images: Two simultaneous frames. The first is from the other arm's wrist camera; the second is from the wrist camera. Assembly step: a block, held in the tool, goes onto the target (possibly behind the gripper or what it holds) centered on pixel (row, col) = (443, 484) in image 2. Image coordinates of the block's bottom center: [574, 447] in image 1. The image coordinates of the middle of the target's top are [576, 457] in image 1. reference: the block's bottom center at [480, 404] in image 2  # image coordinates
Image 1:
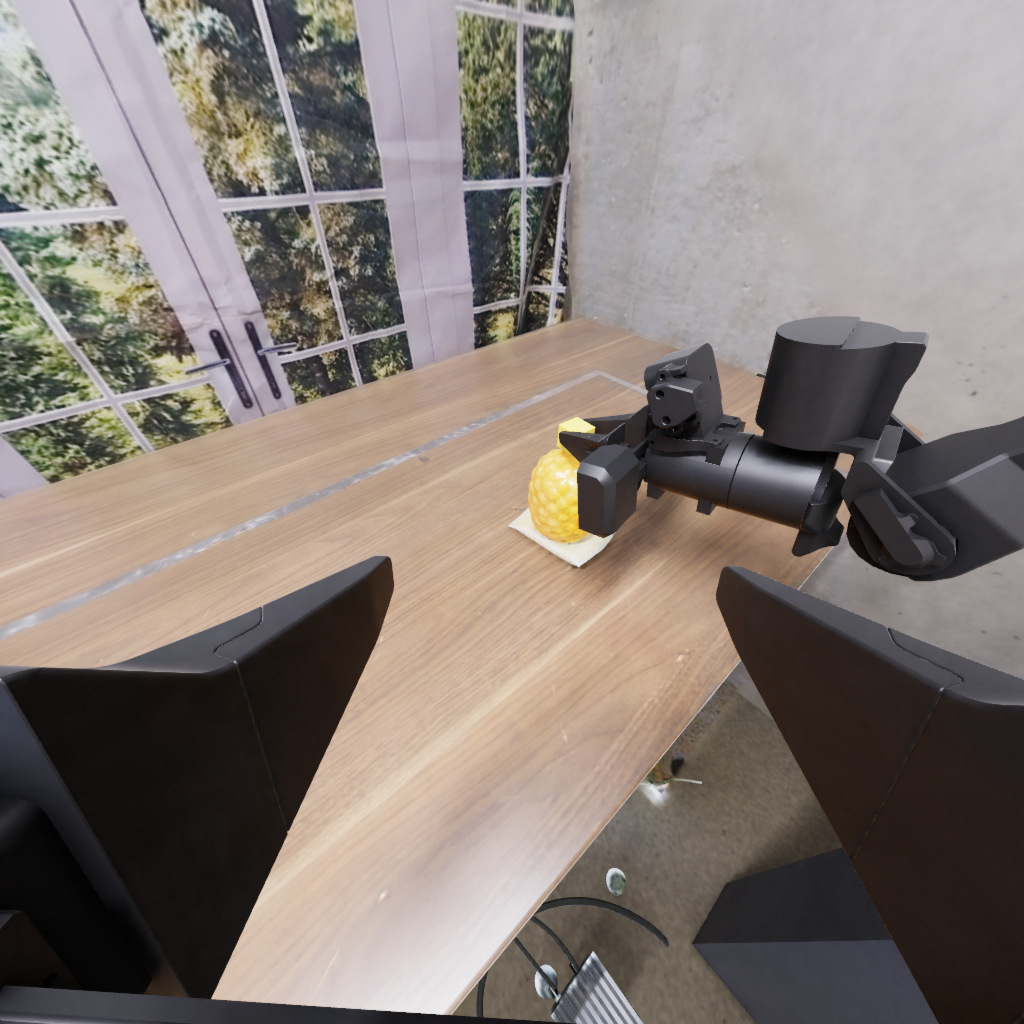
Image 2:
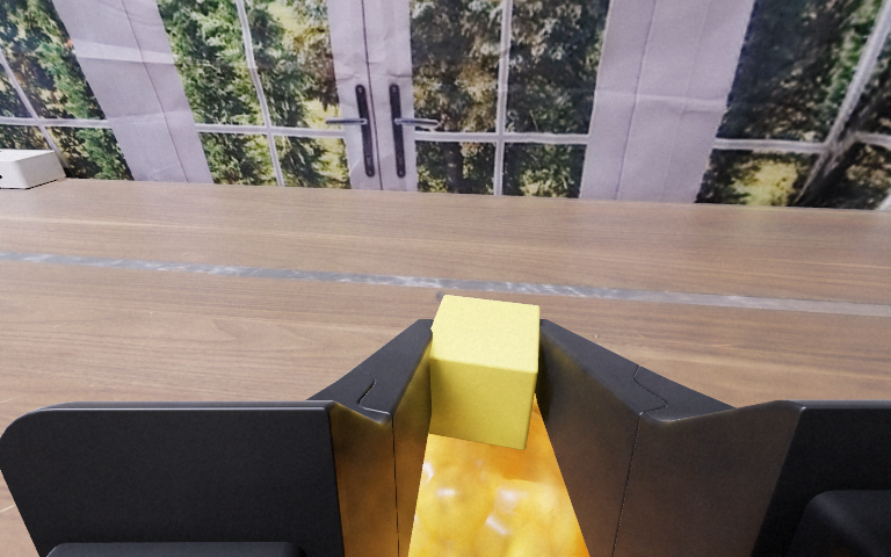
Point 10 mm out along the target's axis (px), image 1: [577, 449]
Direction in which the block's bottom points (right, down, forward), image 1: [-0.01, 0.74, 0.68]
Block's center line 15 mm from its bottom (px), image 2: [483, 359]
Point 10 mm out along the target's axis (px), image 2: [486, 416]
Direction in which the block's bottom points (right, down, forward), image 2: [-0.01, 0.86, 0.50]
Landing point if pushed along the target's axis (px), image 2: [478, 434]
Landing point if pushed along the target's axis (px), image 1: [573, 457]

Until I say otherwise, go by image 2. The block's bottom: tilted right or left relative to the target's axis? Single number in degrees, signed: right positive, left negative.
-1

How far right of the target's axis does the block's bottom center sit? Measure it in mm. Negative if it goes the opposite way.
-2

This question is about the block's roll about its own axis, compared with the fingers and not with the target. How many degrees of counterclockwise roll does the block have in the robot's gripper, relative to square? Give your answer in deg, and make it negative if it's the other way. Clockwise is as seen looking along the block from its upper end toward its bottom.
-12

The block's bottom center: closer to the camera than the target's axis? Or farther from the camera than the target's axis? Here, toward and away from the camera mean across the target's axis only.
Farther
